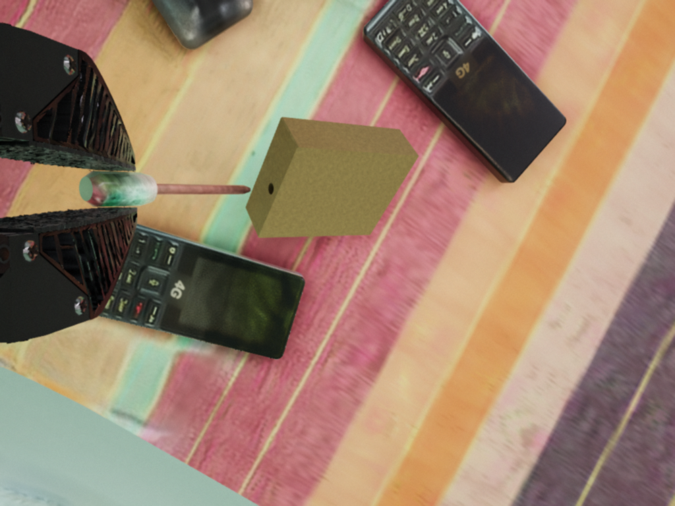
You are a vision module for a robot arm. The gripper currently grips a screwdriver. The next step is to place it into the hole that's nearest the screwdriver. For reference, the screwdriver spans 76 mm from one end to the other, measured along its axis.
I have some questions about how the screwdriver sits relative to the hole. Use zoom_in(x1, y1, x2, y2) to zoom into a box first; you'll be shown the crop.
zoom_in(190, 130, 300, 240)
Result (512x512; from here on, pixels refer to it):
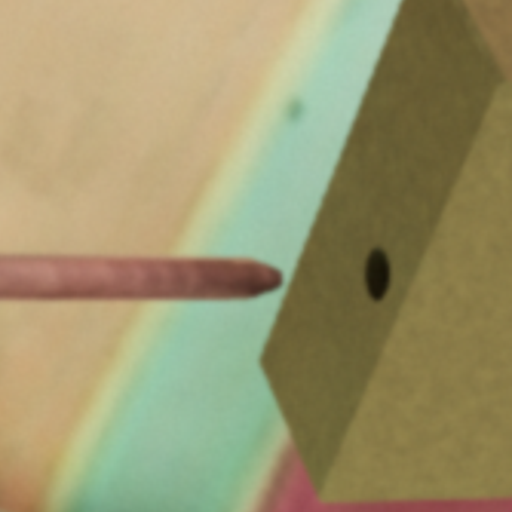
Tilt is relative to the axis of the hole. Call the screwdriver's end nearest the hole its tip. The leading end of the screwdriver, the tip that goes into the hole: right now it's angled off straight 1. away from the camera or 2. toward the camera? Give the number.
1
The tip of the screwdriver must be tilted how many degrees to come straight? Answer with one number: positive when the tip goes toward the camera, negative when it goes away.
+22°
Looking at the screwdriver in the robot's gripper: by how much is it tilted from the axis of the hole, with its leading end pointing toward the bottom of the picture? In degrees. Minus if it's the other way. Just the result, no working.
-1
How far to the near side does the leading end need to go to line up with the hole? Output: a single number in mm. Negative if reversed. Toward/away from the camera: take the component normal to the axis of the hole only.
7.9
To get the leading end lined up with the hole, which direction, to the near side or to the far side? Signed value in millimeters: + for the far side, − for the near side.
-7.9
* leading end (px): (275, 278)
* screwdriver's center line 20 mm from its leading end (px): (115, 277)
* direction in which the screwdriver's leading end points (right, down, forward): [0.58, -0.09, 0.81]
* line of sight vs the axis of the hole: 63°
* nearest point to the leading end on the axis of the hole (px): (312, 272)
